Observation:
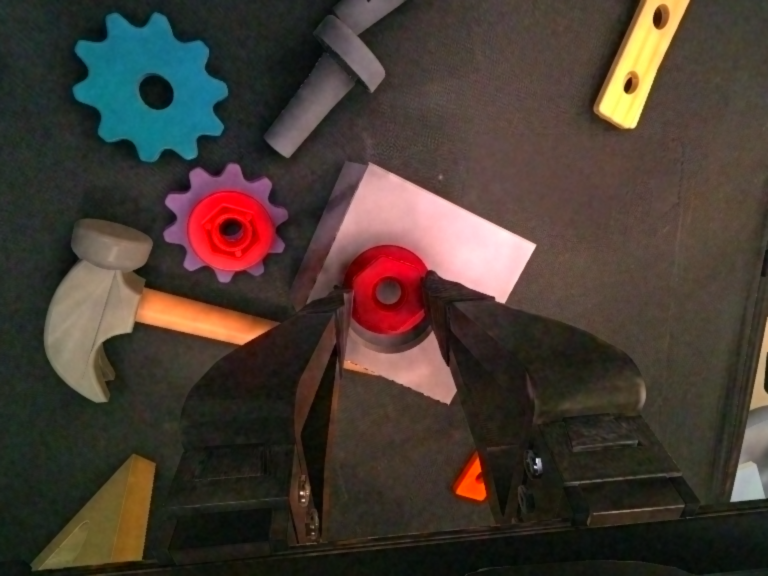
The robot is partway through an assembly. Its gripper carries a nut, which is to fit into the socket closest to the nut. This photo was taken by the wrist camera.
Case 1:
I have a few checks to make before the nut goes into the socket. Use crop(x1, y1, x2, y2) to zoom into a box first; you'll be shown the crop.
crop(260, 180, 470, 390)
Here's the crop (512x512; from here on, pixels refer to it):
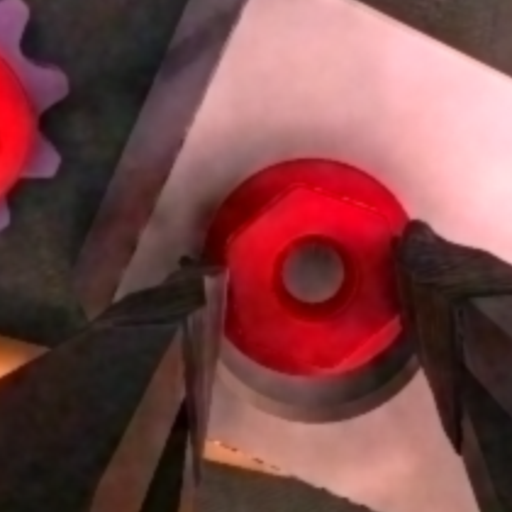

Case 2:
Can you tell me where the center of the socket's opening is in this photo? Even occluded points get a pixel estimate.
(317, 308)

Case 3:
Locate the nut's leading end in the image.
(311, 267)

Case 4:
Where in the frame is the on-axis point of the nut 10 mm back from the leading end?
(313, 275)

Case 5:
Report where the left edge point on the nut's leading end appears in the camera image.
(201, 268)

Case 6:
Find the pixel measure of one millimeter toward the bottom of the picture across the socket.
6.0

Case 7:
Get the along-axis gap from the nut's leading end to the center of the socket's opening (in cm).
0.17 cm

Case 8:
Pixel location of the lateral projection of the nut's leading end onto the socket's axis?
(318, 311)

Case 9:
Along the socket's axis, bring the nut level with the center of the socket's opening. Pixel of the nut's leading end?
(310, 265)

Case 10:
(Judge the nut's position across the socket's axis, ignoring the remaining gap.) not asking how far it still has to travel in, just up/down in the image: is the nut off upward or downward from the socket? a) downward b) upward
b

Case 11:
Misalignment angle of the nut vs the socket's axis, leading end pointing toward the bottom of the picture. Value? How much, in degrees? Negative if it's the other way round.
6
